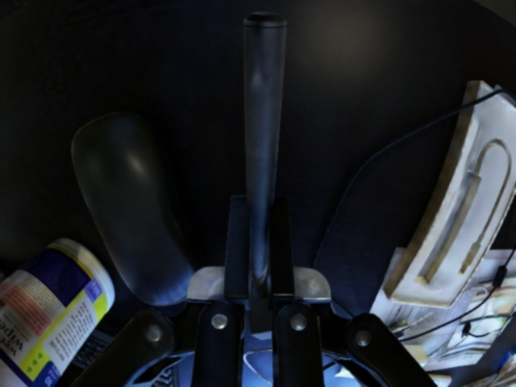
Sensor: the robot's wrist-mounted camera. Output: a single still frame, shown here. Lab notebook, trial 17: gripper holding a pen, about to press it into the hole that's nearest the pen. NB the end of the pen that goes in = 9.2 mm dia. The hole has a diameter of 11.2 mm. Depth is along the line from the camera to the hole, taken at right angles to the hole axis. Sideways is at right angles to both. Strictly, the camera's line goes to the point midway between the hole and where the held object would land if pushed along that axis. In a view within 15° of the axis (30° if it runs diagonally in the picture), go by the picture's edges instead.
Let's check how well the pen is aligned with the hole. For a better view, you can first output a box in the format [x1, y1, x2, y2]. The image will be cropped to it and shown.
[220, 240, 320, 340]
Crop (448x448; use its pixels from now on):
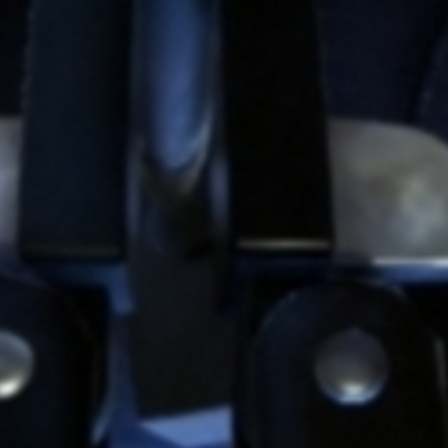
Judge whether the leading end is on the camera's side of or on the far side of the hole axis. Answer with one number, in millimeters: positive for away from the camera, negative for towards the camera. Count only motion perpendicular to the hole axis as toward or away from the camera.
+3
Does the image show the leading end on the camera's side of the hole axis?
No
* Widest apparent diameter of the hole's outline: 84 px
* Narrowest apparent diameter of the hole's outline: 78 px
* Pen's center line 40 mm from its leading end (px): (172, 50)
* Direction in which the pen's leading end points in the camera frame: [-0.01, 0.68, 0.74]
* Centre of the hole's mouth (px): (187, 220)
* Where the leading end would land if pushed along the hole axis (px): (171, 202)
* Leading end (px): (168, 197)
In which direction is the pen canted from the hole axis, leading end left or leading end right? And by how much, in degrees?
Left, 11°
